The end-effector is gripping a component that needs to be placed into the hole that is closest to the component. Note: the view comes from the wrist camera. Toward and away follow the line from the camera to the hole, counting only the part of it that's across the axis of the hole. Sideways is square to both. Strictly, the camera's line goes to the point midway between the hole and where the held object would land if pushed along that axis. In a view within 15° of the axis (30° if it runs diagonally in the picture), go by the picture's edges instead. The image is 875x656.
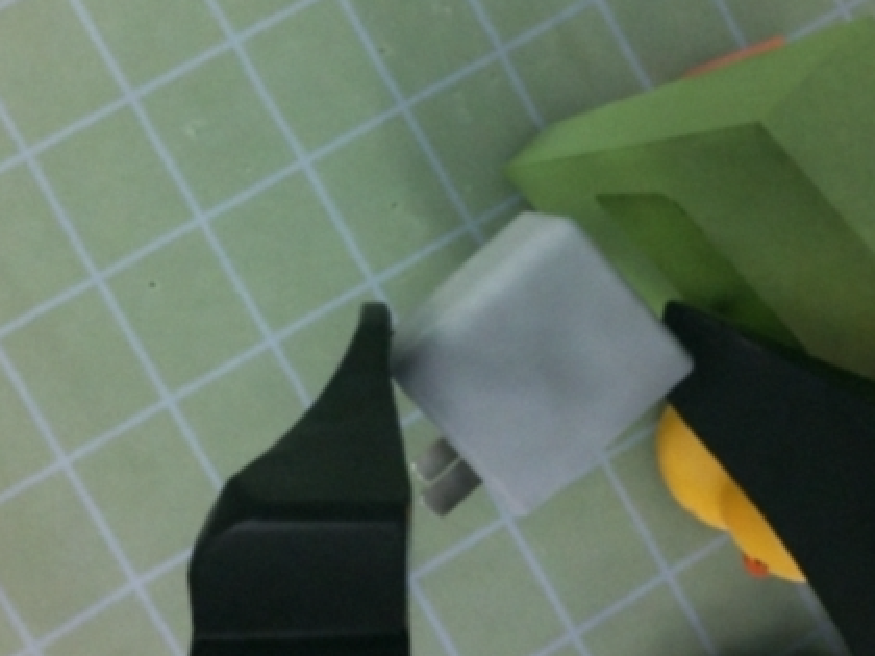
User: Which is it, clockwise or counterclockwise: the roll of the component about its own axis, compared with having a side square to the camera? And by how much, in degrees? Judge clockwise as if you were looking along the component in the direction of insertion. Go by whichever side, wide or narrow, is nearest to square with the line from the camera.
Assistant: clockwise, 27 deg

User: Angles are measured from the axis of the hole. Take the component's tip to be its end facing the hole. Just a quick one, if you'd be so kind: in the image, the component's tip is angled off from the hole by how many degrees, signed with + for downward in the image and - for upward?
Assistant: +2°

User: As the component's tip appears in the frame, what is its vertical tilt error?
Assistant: Tip tilted down

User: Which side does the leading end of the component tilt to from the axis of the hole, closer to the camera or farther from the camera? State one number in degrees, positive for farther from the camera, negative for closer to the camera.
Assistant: -2

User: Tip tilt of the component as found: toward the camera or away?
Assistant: As found, the tip is tilted 2° toward the camera.

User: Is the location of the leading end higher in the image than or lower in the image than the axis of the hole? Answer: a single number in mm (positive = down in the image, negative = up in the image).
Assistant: -10.3

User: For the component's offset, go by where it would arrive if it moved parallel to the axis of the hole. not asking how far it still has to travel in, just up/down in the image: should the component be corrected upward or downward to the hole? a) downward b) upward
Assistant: a

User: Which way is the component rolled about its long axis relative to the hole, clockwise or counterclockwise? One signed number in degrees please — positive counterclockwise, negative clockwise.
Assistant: 0
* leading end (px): [606, 276]
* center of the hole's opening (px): [689, 266]
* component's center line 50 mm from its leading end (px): [450, 415]
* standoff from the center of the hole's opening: 14.4 mm
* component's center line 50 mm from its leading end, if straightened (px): [454, 422]
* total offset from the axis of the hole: 10.3 mm
